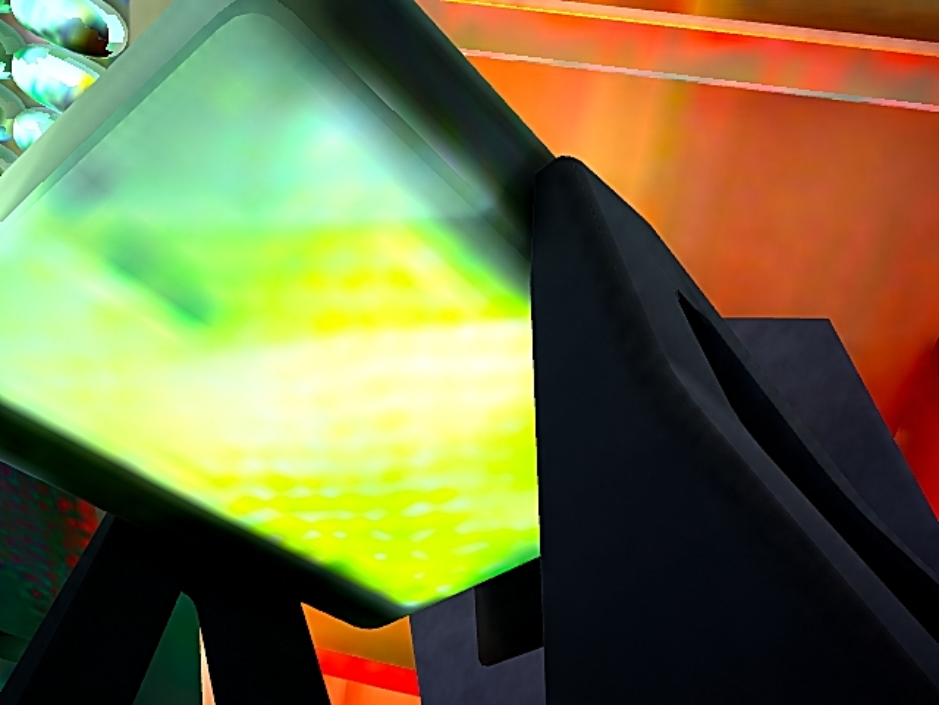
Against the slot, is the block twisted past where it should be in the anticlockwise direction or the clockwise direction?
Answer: clockwise

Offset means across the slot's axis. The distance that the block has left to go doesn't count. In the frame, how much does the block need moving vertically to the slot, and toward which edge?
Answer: 3.7 mm, toward the top edge

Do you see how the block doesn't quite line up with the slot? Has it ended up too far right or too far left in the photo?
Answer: It's ended up too far right.

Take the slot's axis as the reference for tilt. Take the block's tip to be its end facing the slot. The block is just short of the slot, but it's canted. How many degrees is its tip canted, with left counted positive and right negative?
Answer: -9.8°

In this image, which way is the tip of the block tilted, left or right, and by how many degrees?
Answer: Right, 9.8 degrees

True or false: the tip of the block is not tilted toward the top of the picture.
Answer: True
